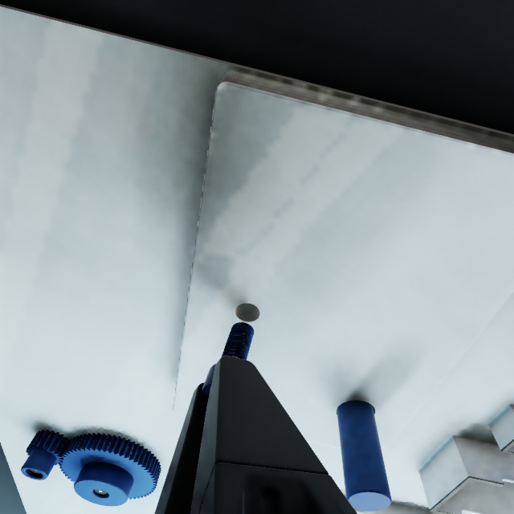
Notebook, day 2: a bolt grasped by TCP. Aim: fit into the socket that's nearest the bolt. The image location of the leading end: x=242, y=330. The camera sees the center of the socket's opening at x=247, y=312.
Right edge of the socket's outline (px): x=259, y=314
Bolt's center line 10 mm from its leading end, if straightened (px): x=239, y=351
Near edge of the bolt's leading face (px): x=244, y=321
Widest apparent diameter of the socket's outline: 24 px
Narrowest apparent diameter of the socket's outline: 18 px
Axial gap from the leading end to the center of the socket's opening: 7 mm
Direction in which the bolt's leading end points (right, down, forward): [0.19, -0.52, 0.83]
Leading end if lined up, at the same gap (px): x=245, y=325
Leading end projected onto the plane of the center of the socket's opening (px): x=245, y=317
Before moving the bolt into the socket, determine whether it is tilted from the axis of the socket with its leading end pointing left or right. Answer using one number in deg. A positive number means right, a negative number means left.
6
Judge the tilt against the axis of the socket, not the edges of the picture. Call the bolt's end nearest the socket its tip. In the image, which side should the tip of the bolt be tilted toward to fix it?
Left
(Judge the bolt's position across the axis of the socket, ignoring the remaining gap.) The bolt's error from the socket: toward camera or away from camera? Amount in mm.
Away from camera, 2 mm.
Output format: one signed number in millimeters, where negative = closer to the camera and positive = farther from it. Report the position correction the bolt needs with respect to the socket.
-2
